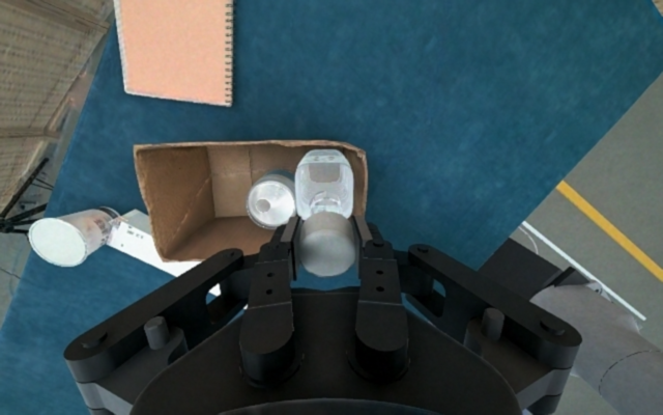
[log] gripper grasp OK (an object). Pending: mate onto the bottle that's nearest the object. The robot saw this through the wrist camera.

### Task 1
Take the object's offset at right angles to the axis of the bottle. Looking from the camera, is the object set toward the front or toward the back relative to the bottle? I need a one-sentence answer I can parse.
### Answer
It is set toward the front.
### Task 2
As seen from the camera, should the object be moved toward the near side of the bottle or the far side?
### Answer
far
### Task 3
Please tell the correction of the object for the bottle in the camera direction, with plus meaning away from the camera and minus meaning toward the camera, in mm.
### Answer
+2.4 mm
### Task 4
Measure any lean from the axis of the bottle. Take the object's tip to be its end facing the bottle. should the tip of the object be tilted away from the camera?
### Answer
yes
